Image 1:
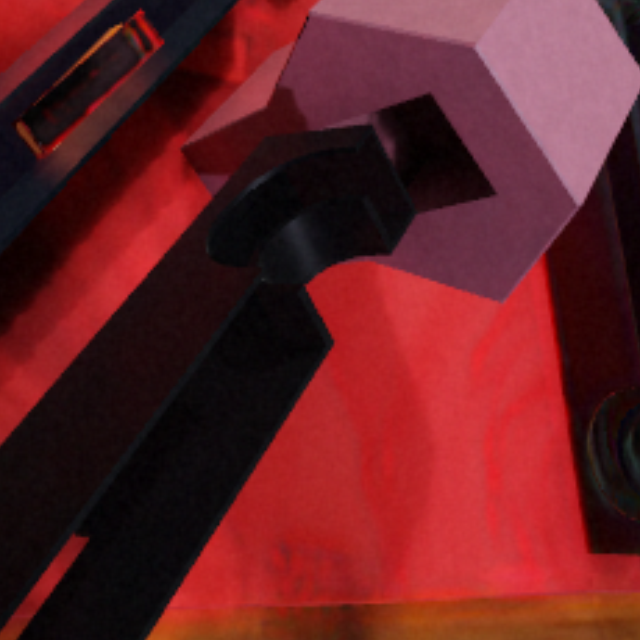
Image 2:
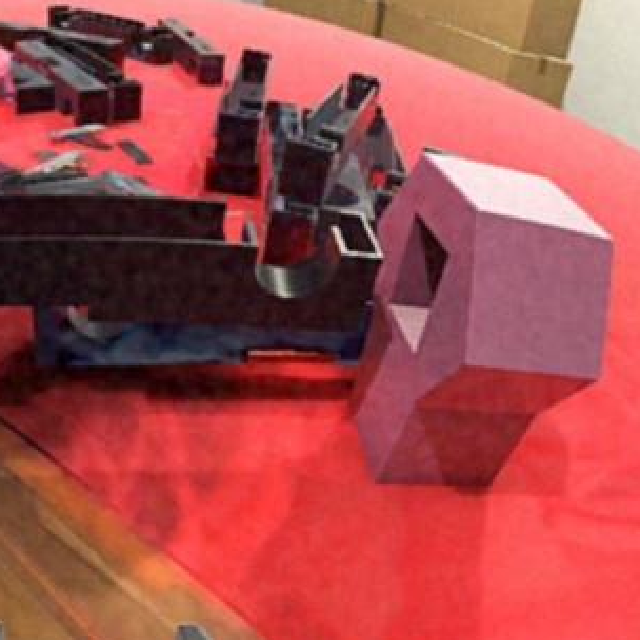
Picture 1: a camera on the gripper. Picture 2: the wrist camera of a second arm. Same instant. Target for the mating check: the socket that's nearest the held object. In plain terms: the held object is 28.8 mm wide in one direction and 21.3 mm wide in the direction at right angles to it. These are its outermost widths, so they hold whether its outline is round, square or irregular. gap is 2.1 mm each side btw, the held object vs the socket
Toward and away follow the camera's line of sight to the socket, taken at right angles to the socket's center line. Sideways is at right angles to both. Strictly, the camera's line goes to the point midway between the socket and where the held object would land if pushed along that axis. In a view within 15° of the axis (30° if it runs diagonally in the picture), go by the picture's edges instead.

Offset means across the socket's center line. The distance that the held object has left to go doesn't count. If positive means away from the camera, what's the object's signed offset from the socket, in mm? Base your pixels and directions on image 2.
+9.3 mm

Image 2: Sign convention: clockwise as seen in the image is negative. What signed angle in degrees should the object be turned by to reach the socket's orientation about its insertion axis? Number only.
9
